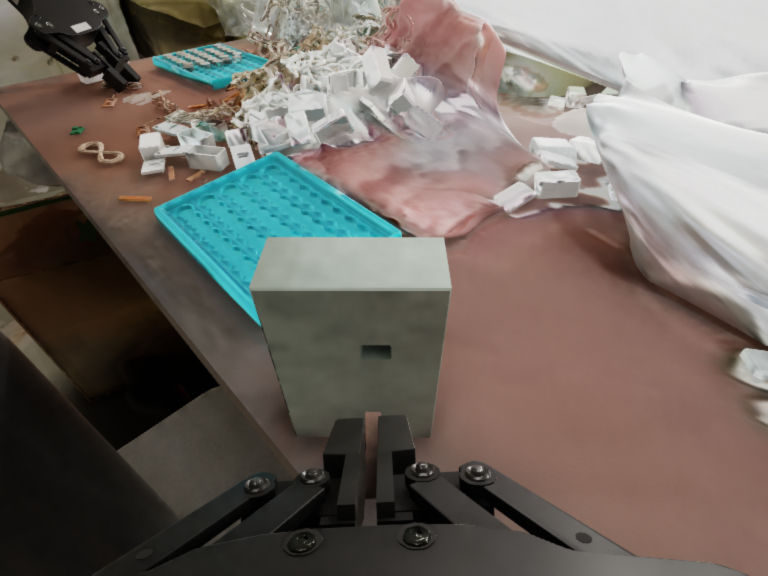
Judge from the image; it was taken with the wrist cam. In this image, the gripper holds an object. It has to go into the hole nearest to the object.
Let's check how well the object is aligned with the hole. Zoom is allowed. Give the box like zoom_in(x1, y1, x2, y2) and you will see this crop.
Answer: zoom_in(280, 310, 490, 520)
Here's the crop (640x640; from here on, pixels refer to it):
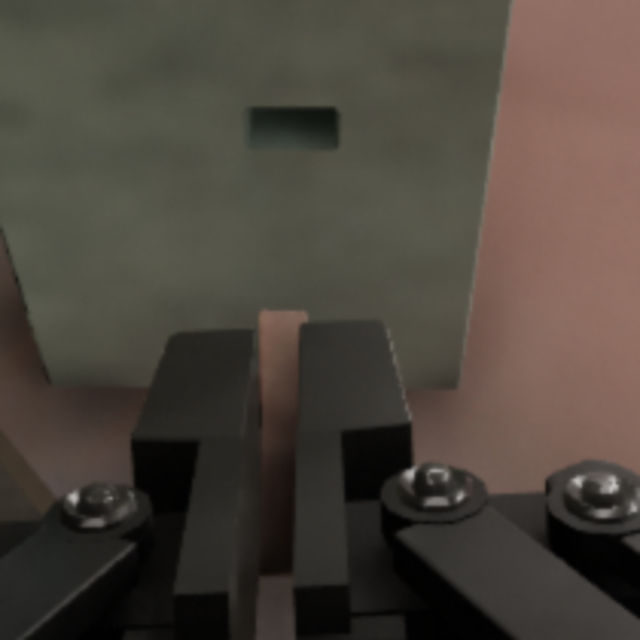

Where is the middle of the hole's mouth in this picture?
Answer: (291, 129)

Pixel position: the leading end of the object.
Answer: (282, 312)

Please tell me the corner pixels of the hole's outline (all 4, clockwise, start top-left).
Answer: (241, 107), (339, 107), (339, 150), (244, 150)

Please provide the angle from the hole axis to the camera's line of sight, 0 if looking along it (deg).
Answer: 52 deg

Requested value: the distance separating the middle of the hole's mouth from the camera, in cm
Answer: 12.3 cm

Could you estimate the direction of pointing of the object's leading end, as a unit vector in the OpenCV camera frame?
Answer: [-0.02, -0.81, 0.59]

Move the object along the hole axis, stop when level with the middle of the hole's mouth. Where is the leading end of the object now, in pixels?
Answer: (287, 175)

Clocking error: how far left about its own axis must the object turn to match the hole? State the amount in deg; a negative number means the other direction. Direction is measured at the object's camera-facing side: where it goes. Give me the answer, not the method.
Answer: 7

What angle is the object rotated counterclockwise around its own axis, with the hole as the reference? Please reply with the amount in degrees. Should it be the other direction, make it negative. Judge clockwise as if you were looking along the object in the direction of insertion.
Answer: -7

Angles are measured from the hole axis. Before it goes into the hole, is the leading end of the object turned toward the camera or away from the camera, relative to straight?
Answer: toward

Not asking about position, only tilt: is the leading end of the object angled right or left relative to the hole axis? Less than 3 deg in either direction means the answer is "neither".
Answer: neither

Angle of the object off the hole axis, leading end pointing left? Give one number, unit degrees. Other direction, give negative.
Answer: 2

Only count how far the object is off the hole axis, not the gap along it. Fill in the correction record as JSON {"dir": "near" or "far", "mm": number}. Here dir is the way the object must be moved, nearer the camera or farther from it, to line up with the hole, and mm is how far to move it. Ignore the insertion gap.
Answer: {"dir": "near", "mm": 7.3}

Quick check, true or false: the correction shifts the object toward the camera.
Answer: True
